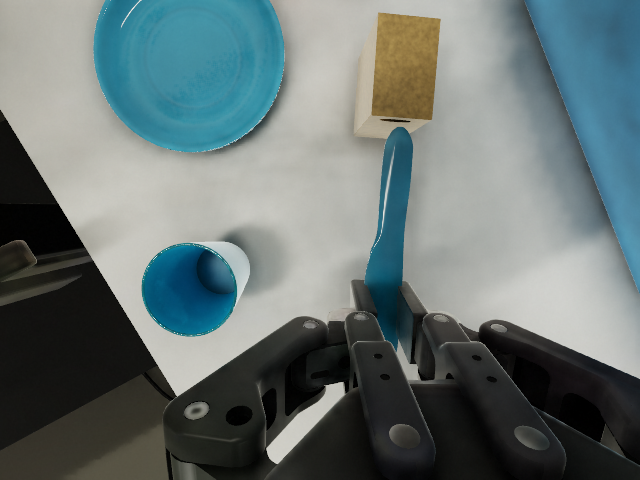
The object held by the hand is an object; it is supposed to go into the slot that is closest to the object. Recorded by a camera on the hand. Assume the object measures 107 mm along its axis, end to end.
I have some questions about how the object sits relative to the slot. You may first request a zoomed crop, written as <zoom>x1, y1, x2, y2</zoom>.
<zoom>320, 110, 450, 240</zoom>
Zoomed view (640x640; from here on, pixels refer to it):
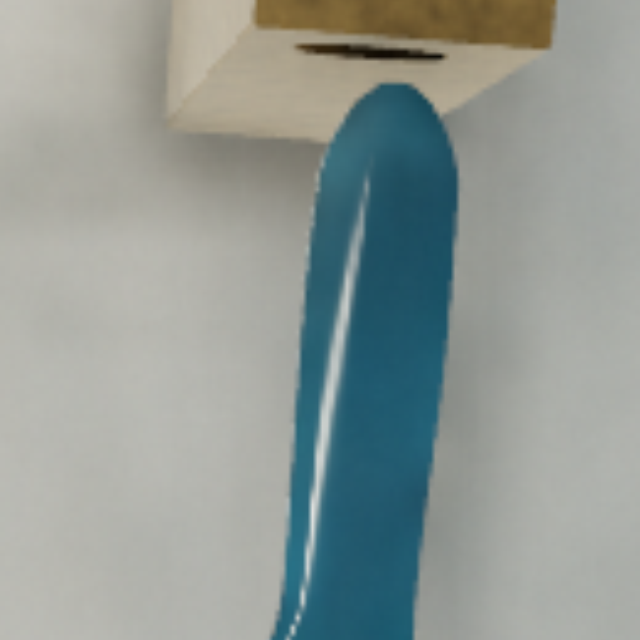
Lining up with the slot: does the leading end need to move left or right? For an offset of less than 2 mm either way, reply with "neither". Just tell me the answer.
Left
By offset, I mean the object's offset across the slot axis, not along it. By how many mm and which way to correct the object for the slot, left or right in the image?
2.5 mm left
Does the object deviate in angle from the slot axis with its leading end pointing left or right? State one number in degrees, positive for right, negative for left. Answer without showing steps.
0.4
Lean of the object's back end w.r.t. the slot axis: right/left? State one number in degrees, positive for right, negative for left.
-0.4
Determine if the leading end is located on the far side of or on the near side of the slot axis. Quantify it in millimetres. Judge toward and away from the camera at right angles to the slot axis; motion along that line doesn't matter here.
Near side, 1.8 mm
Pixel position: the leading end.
(396, 85)
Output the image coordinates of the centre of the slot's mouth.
(370, 52)
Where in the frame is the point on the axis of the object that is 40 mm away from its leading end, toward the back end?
(358, 536)
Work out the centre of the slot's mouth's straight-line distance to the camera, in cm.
16.8 cm
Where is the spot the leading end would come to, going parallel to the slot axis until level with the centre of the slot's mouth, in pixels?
(399, 47)
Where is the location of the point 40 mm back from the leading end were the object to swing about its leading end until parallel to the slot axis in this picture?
(361, 536)
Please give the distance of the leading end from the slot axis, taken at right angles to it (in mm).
3.1 mm
